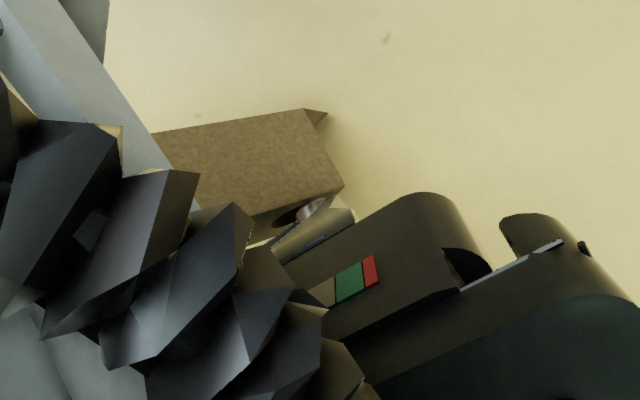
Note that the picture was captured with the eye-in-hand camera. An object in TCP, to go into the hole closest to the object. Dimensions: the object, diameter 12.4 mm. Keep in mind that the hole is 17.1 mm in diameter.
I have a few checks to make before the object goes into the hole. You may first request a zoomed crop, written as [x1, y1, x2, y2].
[240, 120, 380, 260]
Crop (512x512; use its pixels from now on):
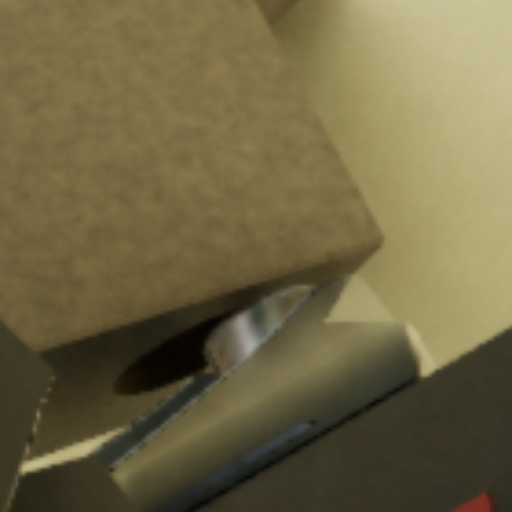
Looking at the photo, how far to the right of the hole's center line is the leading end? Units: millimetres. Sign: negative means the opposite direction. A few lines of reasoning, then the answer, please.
Leading end at [262, 317], hole at [196, 350]
Gap along the axis ≈ 0.9 mm
Pushed straight in, it lands at [258, 309]
Its miss has a component of 73.9 px right
Scale that way ≈ 10.89 px/mm
Offset = 73.9 / 10.89 = 6.8 mm
Final answer: 6.8
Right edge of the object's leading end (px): [323, 286]
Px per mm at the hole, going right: 10.8
